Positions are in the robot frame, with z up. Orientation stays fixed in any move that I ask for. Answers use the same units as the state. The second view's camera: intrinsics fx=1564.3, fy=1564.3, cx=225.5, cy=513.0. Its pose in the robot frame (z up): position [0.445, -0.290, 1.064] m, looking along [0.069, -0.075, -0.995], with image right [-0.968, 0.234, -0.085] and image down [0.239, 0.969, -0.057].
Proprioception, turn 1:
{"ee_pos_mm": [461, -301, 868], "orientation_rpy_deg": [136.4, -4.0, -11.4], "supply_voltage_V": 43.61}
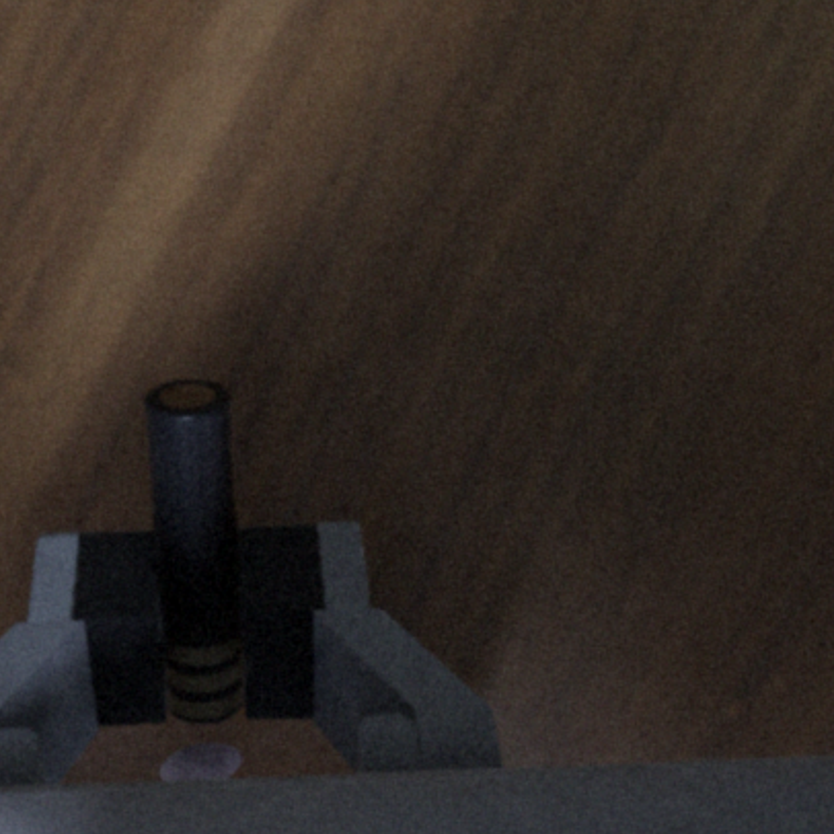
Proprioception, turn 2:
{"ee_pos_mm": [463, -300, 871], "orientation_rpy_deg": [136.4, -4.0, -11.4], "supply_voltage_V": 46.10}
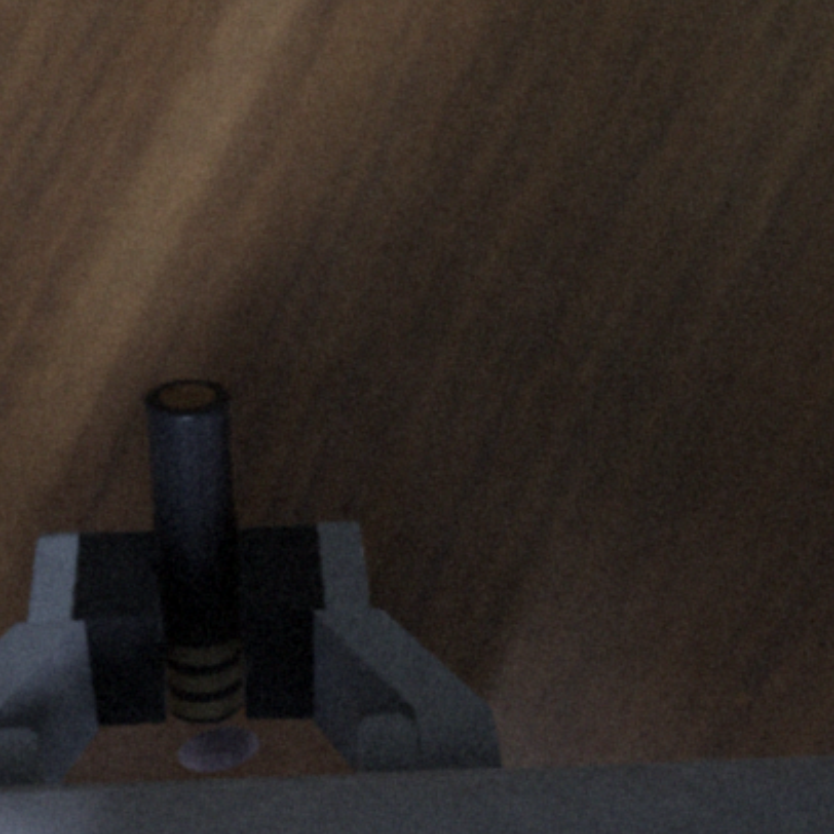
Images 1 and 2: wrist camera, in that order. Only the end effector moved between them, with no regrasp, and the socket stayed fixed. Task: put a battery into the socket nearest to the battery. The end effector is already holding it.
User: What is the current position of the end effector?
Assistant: [463, -300, 871]

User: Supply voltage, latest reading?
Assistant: 46.10 V

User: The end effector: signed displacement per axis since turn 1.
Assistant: [2, 1, 3]

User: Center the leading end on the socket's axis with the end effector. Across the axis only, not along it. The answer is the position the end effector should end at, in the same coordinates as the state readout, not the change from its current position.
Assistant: [463, -302, 867]
